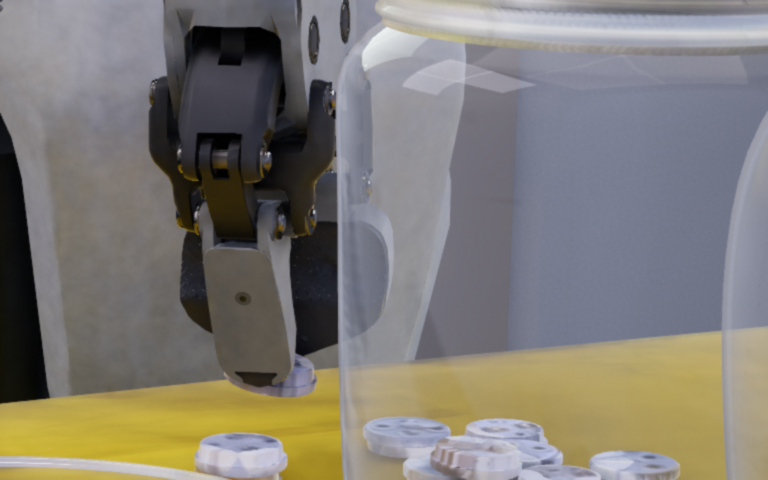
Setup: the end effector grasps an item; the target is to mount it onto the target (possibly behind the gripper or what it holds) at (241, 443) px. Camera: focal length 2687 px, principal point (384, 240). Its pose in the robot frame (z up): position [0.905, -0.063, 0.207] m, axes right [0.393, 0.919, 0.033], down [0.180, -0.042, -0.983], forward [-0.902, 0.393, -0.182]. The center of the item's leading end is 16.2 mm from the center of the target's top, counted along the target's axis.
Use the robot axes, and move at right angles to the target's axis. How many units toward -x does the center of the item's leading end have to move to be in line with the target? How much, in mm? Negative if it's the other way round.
-2.8

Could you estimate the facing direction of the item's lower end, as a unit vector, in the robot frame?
[-0.12, -0.10, -0.99]

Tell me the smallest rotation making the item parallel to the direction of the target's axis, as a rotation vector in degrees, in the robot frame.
[5, -7, 0]

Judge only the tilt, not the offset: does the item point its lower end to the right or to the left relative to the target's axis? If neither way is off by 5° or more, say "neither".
Left

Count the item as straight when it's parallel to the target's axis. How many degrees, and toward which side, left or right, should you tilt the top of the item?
8 degrees, left

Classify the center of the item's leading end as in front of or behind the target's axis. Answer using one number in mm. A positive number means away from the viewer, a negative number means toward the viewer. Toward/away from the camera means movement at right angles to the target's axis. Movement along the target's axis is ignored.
5.8

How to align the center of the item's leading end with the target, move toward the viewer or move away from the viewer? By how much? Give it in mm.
Toward, 5.8 mm

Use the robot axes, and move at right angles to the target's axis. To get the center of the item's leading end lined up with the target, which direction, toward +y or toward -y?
-y

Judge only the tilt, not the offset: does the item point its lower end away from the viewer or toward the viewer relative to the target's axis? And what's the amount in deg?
Away, 4°

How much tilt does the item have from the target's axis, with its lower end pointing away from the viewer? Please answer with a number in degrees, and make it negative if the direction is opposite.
4

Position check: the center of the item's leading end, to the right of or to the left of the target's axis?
Right

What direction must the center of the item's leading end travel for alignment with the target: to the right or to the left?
Left

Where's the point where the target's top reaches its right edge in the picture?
(283, 443)

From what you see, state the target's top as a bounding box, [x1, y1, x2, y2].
[199, 432, 282, 453]

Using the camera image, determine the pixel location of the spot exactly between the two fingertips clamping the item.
(269, 381)

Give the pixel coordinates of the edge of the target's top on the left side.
(199, 442)

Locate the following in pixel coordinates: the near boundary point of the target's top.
(240, 454)

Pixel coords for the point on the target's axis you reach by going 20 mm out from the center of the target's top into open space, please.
(242, 373)

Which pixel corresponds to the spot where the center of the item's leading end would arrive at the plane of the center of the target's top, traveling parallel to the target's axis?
(268, 438)
